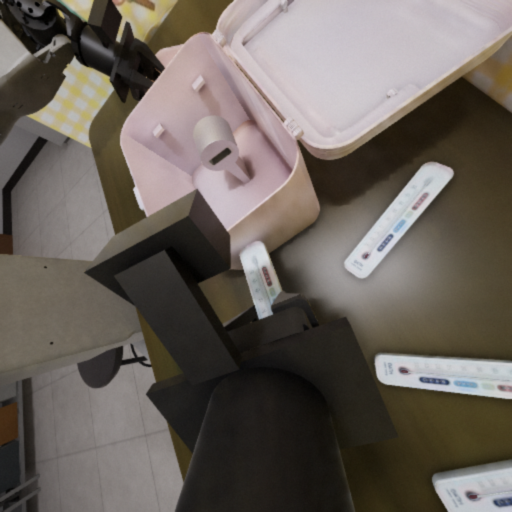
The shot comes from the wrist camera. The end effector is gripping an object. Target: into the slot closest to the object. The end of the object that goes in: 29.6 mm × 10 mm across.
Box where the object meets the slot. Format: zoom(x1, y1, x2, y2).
zoom(90, 120, 330, 360)
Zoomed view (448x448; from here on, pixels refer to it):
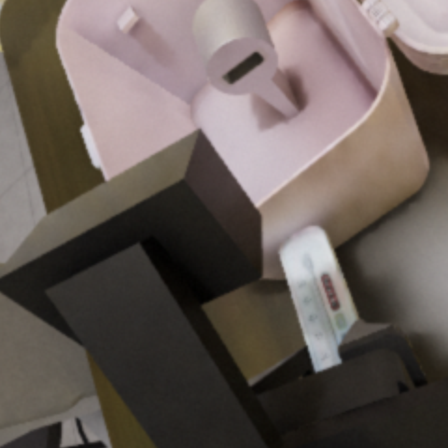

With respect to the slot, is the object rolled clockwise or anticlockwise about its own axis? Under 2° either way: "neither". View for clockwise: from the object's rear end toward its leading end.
Clockwise

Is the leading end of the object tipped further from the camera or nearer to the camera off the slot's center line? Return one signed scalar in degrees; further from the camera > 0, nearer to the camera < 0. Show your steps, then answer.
If it were straight, the object would be seen about 71° from end-on
It's seen about 61° from end-on
Its rear end leans 71 - 61 = 10° nearer to the camera, so its leading end points further from the camera
Final answer: 10

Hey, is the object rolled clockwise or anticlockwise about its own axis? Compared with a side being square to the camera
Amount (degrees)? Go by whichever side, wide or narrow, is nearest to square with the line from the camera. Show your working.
Across its leading end, its midline runs from [284, 241] to [316, 226]
Square to the camera, that would run from [282, 240] to [317, 228]
So it's rolled about 13° anticlockwise
Final answer: 13° anticlockwise
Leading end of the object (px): [300, 234]
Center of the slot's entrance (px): [243, 68]
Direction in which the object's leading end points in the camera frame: [-0.29, -0.85, 0.43]
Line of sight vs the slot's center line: 47°
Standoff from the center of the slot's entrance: 122.8 mm
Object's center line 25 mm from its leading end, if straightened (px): [313, 273]
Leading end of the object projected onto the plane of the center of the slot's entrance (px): [244, 71]
